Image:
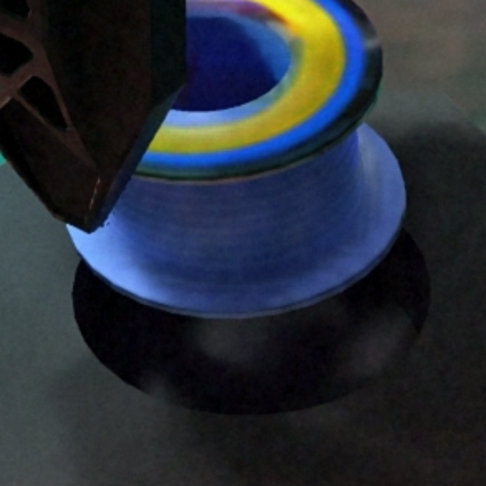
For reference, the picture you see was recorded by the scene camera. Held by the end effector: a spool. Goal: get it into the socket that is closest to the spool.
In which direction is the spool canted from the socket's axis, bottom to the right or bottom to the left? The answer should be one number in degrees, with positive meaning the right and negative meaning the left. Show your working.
Bottom at (235, 202)
20 mm back along its center line: (228, 72)
If it were straight, that would be at (231, 73)
The difference has a component of 3.3 px to the left
At about 8.36 px/mm, that's 3.3 / 8.36 = 0.4 mm
Its top leans asin(0.4 / 20) = 1° that way, so its bottom points to the right
So: 1
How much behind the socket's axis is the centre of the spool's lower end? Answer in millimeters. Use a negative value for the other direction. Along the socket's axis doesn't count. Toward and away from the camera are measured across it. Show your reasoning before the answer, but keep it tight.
Bottom at (235, 202), socket at (251, 286)
Gap along the axis ≈ 1.7 mm
Pushed straight in, it lands at (235, 213)
Its miss has a component of 73.6 px away from the viewer
Scale that way ≈ 5.25 px/mm
Offset = 73.6 / 5.25 = 14.0 mm
So: 14.0
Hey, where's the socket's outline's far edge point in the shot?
(248, 172)
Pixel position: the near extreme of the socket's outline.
(255, 415)
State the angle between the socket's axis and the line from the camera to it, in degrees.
49°
